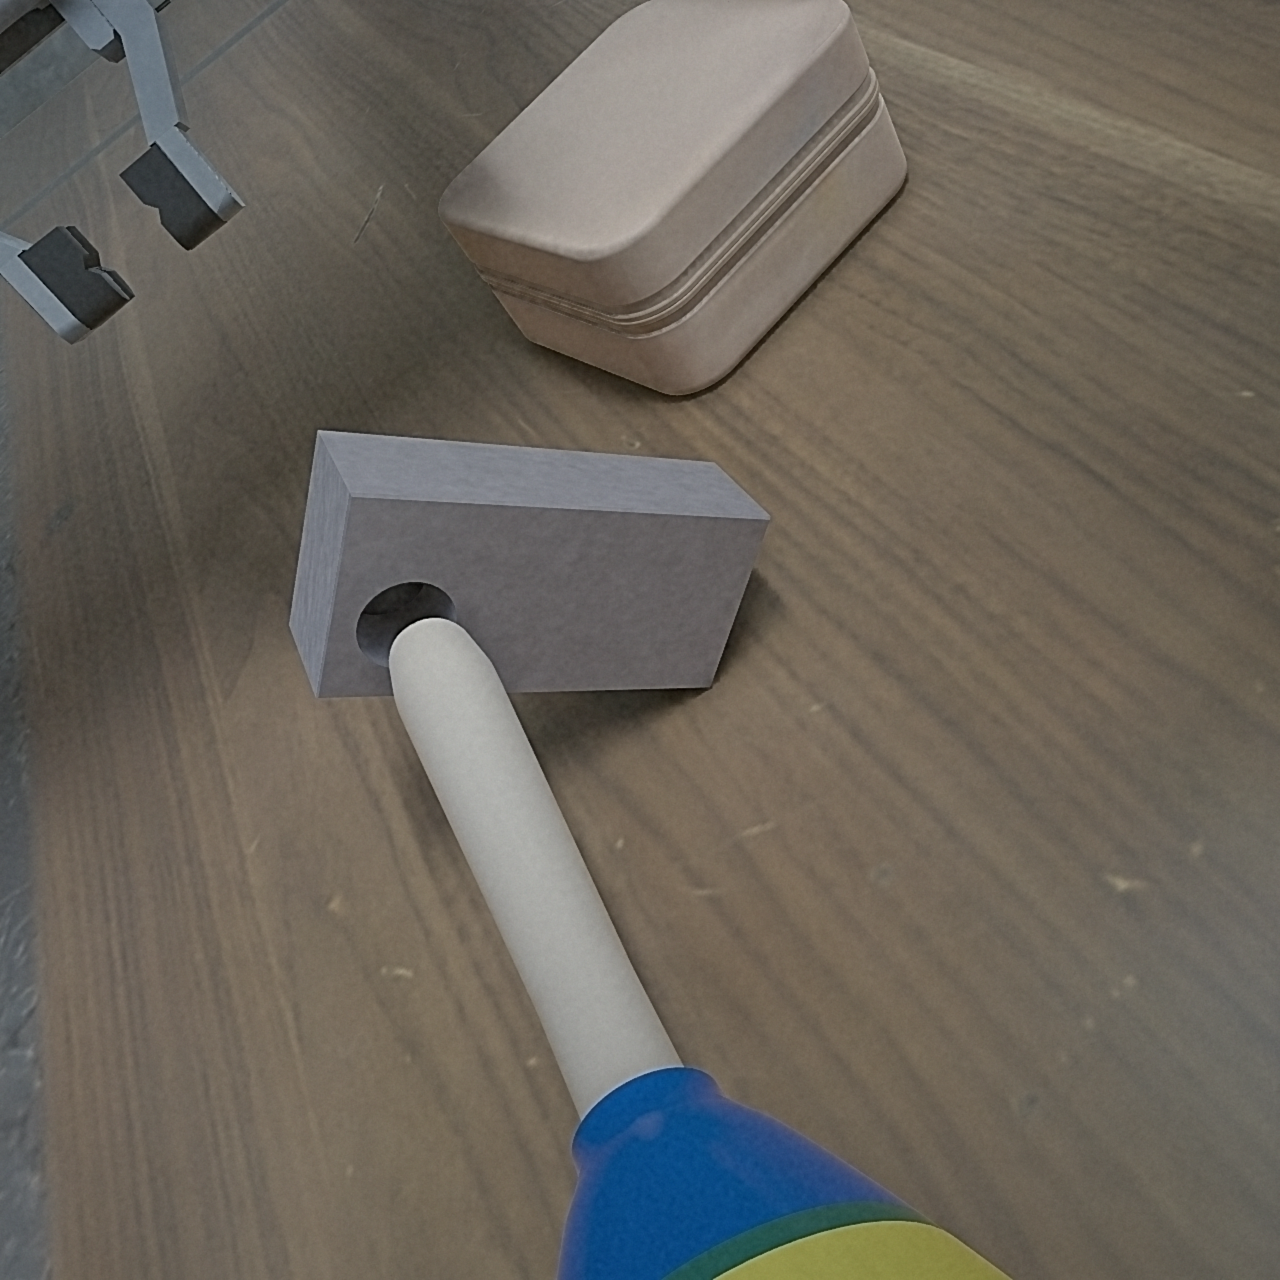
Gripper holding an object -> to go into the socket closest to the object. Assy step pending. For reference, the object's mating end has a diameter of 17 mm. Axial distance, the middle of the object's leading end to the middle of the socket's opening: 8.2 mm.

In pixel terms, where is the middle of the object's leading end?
(427, 648)
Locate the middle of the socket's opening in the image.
(407, 625)
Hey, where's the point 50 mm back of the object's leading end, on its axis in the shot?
(506, 823)
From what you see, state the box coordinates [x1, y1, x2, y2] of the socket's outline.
[355, 581, 456, 668]
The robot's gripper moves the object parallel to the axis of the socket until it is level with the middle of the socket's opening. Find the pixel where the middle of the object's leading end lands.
(414, 622)
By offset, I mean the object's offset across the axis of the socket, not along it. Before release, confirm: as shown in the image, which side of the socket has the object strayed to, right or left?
Right
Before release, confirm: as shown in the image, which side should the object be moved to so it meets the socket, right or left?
Left
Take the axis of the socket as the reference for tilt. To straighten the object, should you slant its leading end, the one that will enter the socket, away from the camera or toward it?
toward
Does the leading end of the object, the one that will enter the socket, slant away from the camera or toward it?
away
